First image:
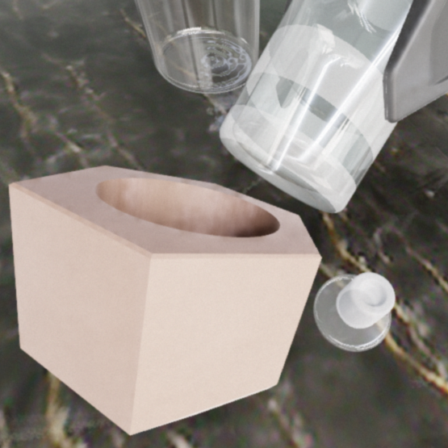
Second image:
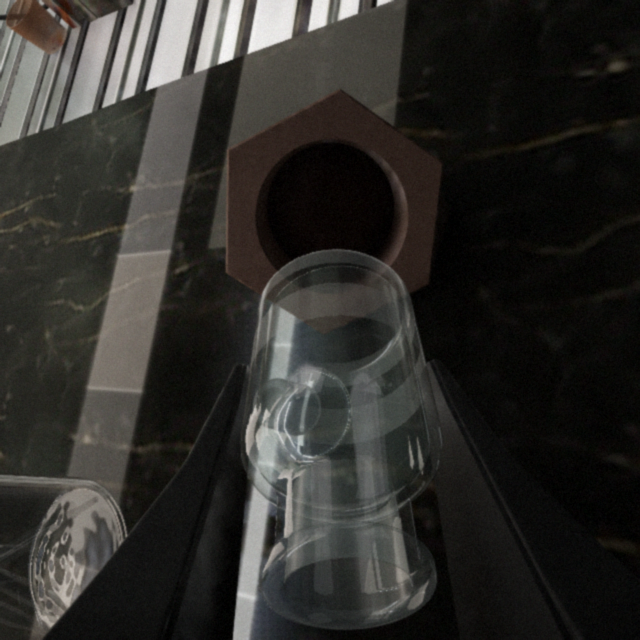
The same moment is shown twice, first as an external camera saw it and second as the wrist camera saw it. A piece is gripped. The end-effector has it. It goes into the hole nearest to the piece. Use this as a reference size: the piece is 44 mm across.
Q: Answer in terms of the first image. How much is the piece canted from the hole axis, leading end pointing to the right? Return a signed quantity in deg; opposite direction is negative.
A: -18
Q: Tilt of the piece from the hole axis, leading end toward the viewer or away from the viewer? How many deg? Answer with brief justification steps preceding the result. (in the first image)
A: If it were straight, the piece would be seen about 84° from end-on
It's seen about 98° from end-on
Its back end leans 98 - 84 = 14° away from the viewer, so its leading end points toward the viewer
Final answer: toward, 14°
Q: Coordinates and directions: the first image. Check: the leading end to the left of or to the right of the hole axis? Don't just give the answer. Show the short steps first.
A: Leading end at [278, 180], hole at [197, 203]
Gap along the axis ≈ 9.7 mm
Pushed straight in, it lands at [270, 209]
Its miss has a component of 71.8 px to the right
Scale that way ≈ 3.48 px/mm
Offset = 71.8 / 3.48 = 20.6 mm
Final answer: right
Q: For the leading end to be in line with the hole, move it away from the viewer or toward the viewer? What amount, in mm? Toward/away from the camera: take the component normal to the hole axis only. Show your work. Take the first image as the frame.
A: Leading end at [278, 180], hole at [197, 203]
Gap along the axis ≈ 9.7 mm
Pushed straight in, it lands at [270, 209]
Its miss has a component of 11.4 px away from the viewer
Scale that way ≈ 0.79 px/mm
Offset = 11.4 / 0.79 = 14.4 mm
Final answer: toward, 14.4 mm
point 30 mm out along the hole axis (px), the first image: [219, 75]
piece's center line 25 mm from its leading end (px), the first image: [320, 108]
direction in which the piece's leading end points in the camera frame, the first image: [-0.52, 0.85, 0.07]
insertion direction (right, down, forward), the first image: [-0.27, 0.90, 0.35]
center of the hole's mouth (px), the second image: [331, 219]
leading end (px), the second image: [334, 310]
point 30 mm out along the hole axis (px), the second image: [333, 232]
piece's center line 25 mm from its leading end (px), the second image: [337, 369]
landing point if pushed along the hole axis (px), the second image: [334, 302]
